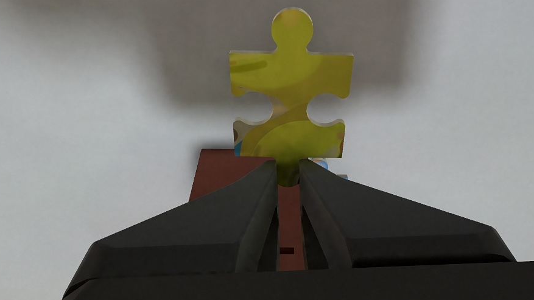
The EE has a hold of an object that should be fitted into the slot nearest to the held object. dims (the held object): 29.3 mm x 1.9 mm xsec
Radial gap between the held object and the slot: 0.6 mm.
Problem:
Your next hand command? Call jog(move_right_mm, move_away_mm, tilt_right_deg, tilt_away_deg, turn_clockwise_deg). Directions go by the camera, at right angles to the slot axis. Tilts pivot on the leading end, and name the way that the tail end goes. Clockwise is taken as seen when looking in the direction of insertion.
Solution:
jog(-11.8, 8.3, 0, -1, -1)
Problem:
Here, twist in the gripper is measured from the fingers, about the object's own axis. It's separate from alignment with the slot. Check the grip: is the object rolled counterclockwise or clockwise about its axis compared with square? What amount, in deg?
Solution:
clockwise, 1°
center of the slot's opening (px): (250, 250)
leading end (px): (287, 185)
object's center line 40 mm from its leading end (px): (291, 51)
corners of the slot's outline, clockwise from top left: (207, 246), (294, 247), (294, 254), (206, 253)
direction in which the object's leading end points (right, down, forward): [-0.02, 0.81, 0.59]
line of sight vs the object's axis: 52°
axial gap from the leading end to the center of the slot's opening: 3.61 cm
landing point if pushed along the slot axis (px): (285, 268)
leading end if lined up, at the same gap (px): (247, 168)
